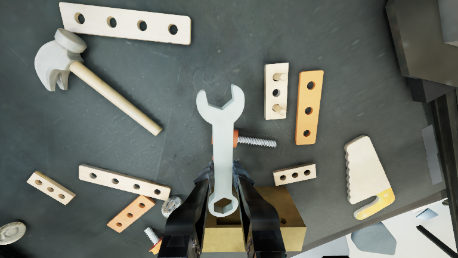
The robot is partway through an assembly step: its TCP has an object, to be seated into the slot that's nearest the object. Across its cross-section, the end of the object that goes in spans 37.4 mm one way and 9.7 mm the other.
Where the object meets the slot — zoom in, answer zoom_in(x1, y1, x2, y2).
zoom_in(150, 98, 310, 258)
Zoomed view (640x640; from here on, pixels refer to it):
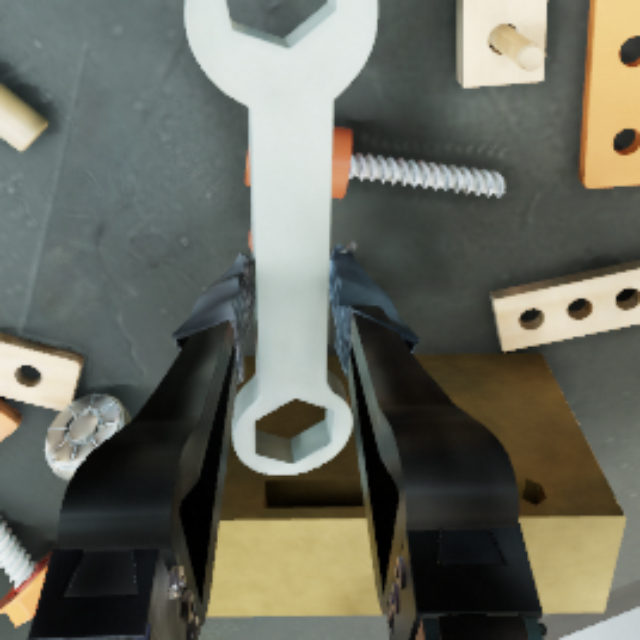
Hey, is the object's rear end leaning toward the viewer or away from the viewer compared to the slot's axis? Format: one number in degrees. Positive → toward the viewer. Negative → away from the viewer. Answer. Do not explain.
+3
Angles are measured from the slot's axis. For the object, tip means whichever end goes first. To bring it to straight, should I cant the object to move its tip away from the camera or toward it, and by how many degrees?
Tip toward the camera, 3°
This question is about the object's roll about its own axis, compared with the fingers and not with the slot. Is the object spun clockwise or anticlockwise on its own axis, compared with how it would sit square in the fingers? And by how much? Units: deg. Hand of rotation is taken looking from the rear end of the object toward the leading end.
anticlockwise, 10 deg
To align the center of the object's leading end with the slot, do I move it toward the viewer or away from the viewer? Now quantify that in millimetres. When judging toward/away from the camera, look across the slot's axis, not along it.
away, 5 mm
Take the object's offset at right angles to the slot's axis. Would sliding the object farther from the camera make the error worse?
No
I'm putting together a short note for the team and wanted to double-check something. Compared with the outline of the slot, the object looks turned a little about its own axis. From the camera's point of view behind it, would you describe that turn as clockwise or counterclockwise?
Counterclockwise
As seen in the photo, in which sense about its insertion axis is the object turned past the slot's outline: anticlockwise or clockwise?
anticlockwise
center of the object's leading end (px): (292, 461)
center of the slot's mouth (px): (319, 493)
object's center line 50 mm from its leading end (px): (290, 342)
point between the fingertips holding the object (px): (291, 257)
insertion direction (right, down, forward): [0.00, 0.94, 0.34]
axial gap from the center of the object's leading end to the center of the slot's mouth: 21 mm
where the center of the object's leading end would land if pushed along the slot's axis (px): (293, 507)
